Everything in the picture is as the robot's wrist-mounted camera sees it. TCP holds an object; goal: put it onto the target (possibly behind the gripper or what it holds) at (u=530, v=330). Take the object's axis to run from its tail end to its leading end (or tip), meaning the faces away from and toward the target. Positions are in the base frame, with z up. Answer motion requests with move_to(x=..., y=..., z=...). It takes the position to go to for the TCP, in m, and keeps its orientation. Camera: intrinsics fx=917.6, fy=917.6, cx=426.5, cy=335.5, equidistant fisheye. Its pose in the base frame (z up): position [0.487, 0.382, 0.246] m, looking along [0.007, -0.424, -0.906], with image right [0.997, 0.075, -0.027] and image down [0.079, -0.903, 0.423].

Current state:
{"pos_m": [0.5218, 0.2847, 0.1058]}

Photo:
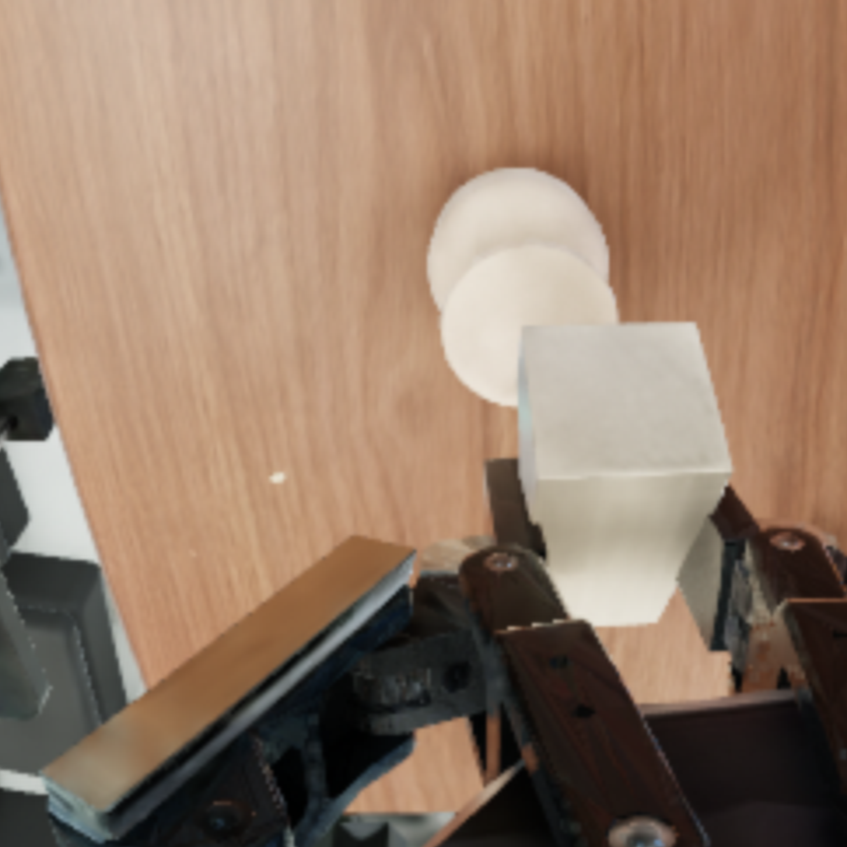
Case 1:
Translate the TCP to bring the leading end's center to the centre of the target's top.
move_to(x=0.5136, y=0.2851, z=0.0653)
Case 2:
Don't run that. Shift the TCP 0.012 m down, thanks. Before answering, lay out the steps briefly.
Now at [0.5218, 0.2847, 0.1058]
Move by [0.0000, 0.0000, -0.0120]
x: 0.5218 + 0.0000 = 0.5218
y: 0.2847 + 0.0000 = 0.2847
z: 0.1058 - 0.0120 = 0.0938
Final answer: move_to(x=0.5218, y=0.2847, z=0.0938)
